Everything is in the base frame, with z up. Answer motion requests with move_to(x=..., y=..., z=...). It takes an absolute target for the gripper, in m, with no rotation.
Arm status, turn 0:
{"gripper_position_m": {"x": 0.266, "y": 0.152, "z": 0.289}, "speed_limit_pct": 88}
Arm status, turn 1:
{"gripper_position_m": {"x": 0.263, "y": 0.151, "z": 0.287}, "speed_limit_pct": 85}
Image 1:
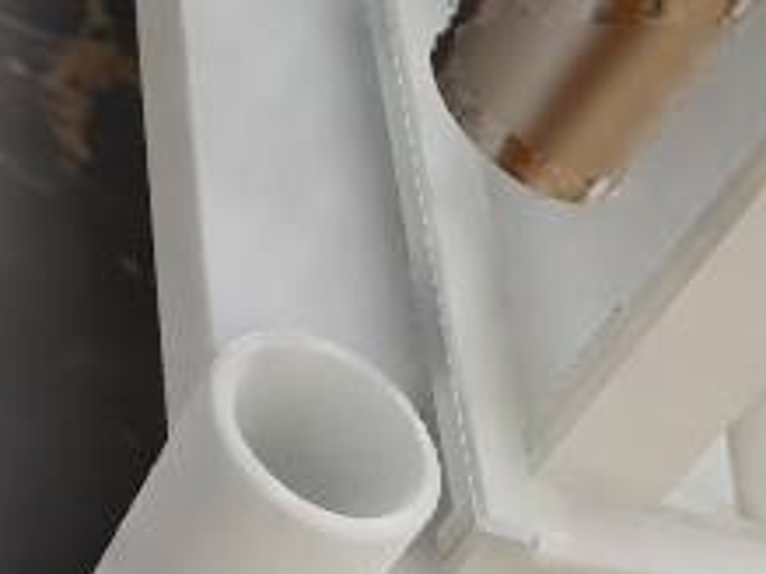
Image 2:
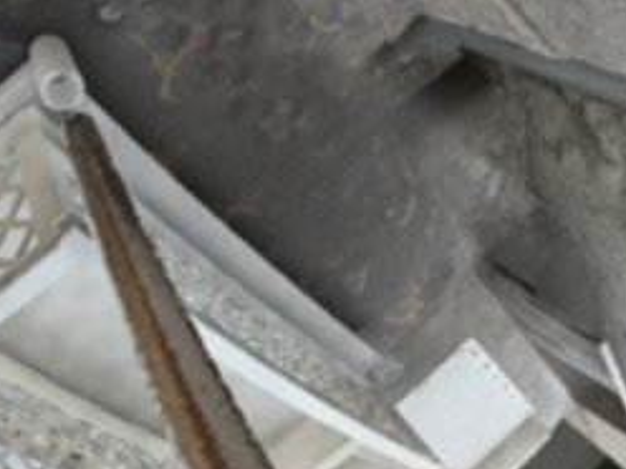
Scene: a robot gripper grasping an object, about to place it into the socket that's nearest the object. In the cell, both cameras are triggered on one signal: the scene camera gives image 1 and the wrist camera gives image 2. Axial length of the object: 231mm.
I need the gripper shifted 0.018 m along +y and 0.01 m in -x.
move_to(x=0.253, y=0.169, z=0.287)

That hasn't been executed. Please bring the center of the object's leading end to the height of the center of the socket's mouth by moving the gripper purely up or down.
move_to(x=0.263, y=0.151, z=0.259)

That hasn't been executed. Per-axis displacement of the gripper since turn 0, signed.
{"x": -0.003, "y": -0.001, "z": -0.002}

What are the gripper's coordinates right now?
{"x": 0.263, "y": 0.151, "z": 0.287}
